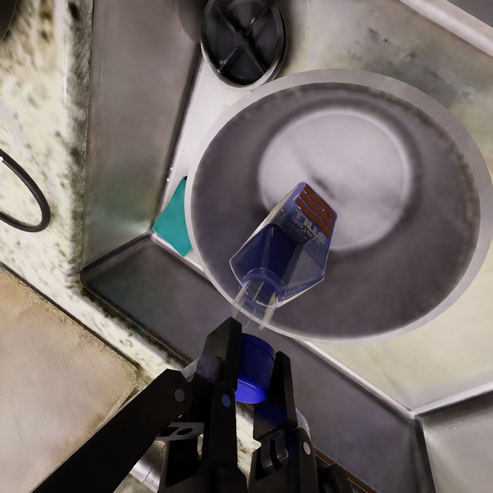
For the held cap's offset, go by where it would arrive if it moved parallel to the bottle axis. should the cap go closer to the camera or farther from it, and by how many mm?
closer to the camera, 3 mm

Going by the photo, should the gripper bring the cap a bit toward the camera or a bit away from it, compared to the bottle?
A bit toward the camera, 3 mm.

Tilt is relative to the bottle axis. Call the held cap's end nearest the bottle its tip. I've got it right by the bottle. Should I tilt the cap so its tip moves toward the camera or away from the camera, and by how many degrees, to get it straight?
Tip away from the camera, 7°

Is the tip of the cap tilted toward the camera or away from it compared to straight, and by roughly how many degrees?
Toward the camera, 7°

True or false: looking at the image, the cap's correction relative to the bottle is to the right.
False

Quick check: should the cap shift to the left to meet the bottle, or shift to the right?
It should shift to the left.

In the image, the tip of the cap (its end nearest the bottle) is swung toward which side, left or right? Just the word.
left

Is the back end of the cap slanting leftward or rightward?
It slants rightward.
